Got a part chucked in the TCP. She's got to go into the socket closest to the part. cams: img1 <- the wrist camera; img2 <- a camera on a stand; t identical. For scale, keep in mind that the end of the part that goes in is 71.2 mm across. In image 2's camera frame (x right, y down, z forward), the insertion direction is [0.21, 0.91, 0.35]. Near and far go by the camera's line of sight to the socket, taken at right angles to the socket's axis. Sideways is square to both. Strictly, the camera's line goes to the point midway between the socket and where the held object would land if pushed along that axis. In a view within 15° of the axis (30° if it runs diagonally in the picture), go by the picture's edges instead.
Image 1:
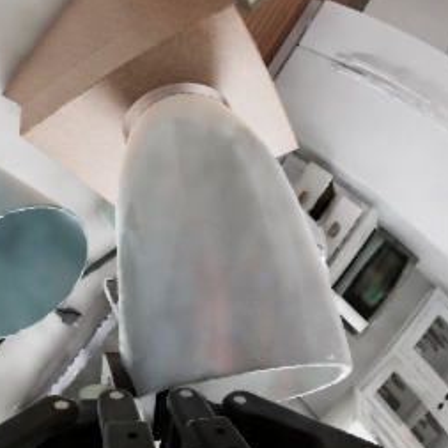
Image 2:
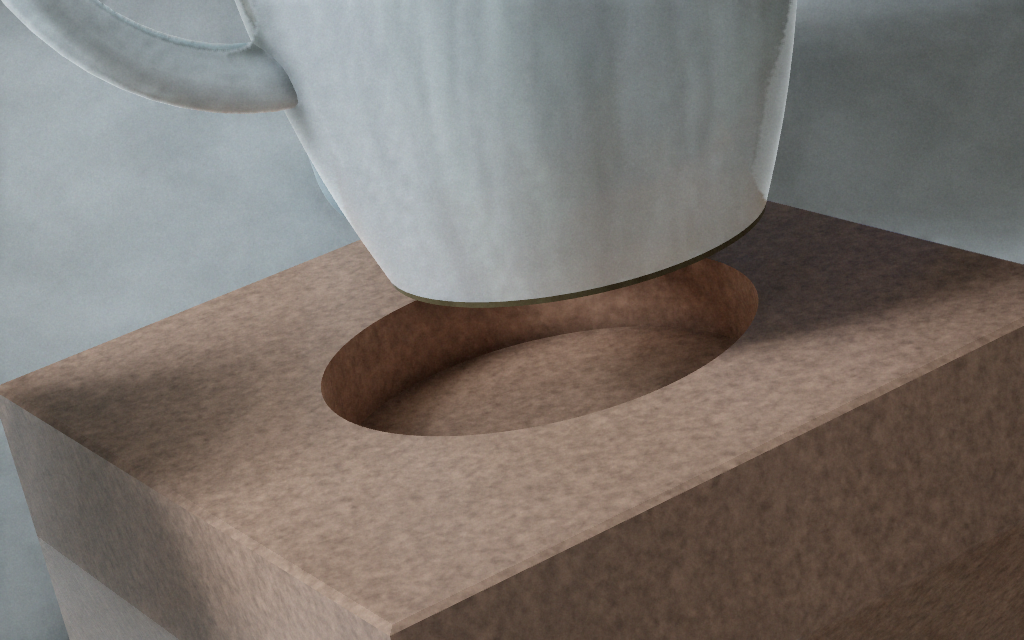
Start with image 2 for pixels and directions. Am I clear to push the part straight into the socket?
No. Move the part 9.6 mm left and 0.9 mm toward the camera. Then slide it straight in.
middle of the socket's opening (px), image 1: (178, 129)
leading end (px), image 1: (183, 134)
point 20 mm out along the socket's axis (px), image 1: (186, 151)
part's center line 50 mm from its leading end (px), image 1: (202, 201)
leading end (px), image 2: (577, 236)
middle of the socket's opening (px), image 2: (538, 337)
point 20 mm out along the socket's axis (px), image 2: (512, 222)
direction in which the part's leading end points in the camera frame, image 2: [0.21, 0.92, 0.33]
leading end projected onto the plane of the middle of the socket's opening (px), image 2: (595, 322)
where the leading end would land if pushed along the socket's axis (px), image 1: (177, 117)
